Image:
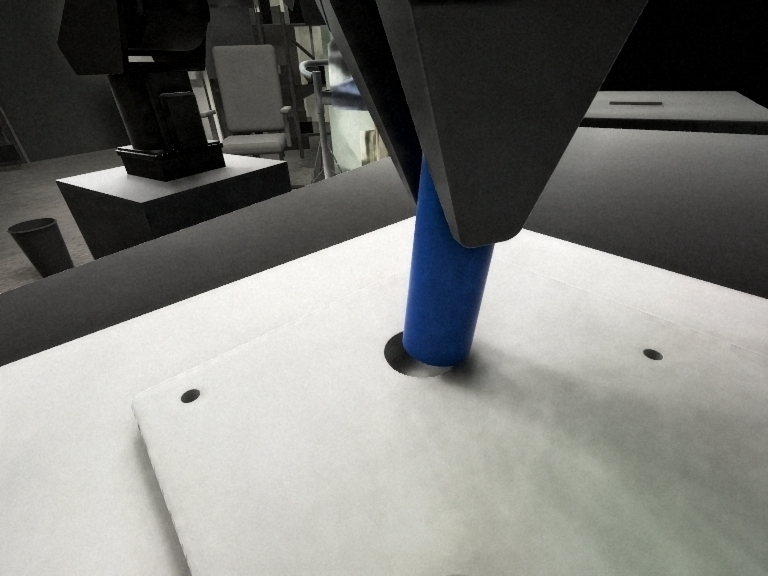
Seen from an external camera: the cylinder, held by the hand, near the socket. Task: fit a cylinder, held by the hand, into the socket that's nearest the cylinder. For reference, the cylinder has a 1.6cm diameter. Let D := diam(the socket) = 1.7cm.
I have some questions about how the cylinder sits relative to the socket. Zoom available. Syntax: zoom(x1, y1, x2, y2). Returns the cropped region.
zoom(340, 200, 540, 400)
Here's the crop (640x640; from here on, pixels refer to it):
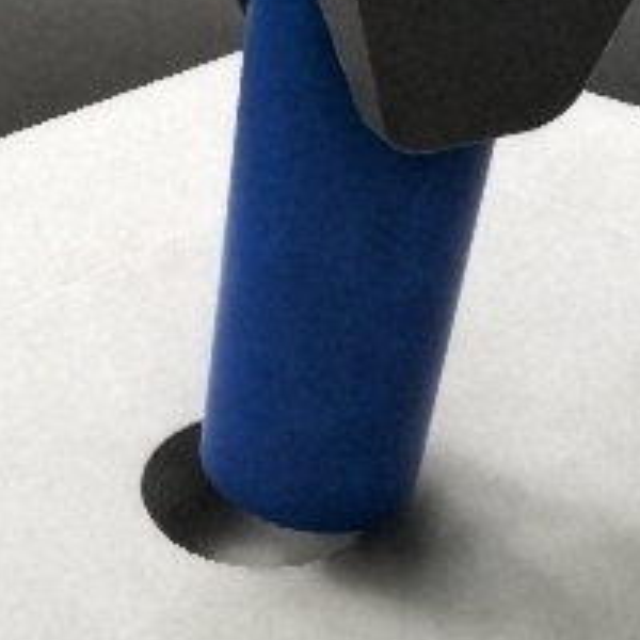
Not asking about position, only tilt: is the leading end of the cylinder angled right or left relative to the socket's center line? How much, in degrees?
5° left
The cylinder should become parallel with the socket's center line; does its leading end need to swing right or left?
right
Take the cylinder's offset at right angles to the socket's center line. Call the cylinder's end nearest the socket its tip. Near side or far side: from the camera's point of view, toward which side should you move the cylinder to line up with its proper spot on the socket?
Near side
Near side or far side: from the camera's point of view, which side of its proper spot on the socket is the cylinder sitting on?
Far side
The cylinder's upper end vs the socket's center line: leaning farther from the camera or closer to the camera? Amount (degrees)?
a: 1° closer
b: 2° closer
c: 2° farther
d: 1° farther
c
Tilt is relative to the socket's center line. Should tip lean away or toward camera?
away
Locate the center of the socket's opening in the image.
(257, 482)
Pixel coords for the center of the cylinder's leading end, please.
(306, 464)
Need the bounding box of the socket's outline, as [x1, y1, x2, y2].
[143, 412, 375, 565]
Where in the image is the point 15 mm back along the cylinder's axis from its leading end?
(335, 291)
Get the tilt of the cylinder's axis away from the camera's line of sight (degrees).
52
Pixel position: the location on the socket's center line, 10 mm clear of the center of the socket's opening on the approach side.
(260, 373)
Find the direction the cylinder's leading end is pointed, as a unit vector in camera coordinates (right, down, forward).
[-0.06, 0.86, 0.50]
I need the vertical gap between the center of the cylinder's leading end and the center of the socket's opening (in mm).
1.1
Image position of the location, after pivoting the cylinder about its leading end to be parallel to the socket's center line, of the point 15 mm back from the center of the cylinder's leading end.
(315, 293)
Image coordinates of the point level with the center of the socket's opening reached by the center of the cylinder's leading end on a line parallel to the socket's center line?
(306, 475)
